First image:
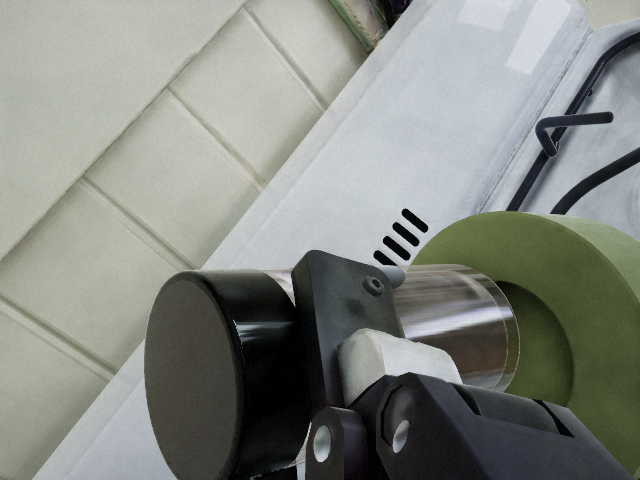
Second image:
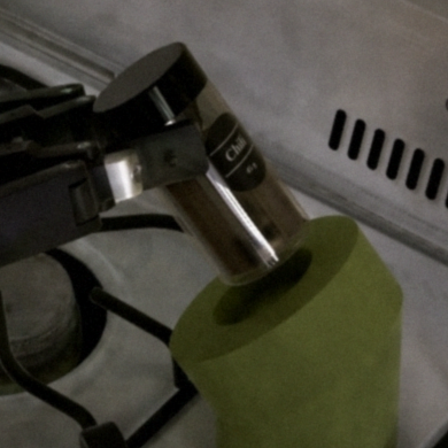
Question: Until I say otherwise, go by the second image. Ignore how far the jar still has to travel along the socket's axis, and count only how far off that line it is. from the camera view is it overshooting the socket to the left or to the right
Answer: to the right
